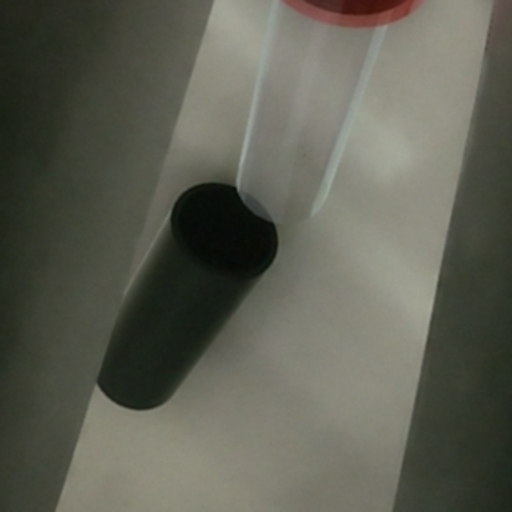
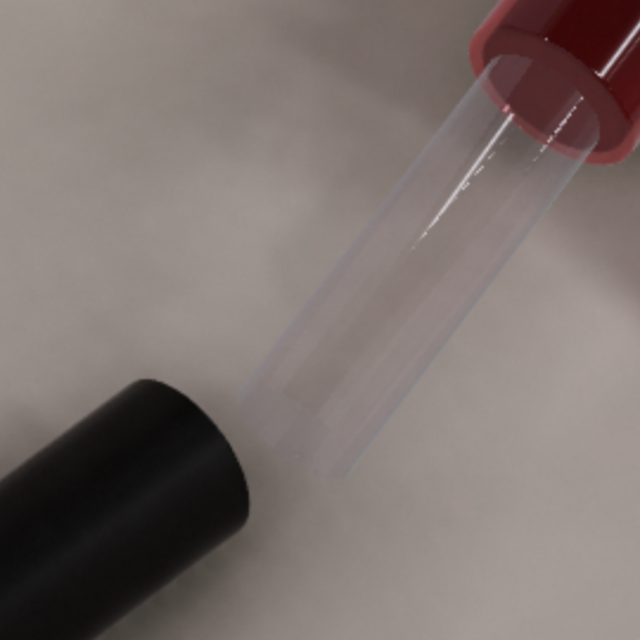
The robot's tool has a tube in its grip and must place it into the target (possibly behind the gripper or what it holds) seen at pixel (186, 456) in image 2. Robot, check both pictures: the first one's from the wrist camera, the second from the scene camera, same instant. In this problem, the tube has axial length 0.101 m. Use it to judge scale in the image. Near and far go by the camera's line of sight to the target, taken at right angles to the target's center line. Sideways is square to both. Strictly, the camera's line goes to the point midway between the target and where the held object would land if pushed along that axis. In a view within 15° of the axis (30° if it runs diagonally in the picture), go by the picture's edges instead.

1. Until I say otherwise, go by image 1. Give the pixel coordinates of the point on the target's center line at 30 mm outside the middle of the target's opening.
(337, 58)

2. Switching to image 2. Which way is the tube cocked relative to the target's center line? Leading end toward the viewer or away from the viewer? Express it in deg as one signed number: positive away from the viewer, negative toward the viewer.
6

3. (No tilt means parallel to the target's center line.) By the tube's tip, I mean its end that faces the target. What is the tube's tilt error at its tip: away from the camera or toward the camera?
The tip is off by 6° away from the camera.

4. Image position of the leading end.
(293, 433)

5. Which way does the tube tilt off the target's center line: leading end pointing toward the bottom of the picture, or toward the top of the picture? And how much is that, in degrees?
15° down

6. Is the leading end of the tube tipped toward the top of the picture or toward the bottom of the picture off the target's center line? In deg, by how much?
15° down

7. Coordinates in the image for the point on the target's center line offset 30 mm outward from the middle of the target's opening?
(469, 245)

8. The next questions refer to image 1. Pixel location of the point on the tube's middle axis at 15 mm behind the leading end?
(304, 105)

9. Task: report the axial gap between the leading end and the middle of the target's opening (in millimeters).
8.9

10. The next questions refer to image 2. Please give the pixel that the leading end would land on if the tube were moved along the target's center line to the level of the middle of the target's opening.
(208, 497)

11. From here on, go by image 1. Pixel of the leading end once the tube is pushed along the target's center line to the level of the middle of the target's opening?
(252, 226)

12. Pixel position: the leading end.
(281, 183)

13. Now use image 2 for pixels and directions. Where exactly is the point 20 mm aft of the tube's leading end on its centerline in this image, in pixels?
(443, 236)

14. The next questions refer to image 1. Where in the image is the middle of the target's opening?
(225, 228)

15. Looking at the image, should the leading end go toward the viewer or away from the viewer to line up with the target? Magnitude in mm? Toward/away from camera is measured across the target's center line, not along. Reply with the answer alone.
2.5 mm toward

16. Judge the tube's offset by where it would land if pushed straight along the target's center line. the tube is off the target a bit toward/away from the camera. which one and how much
away, 2.5 mm
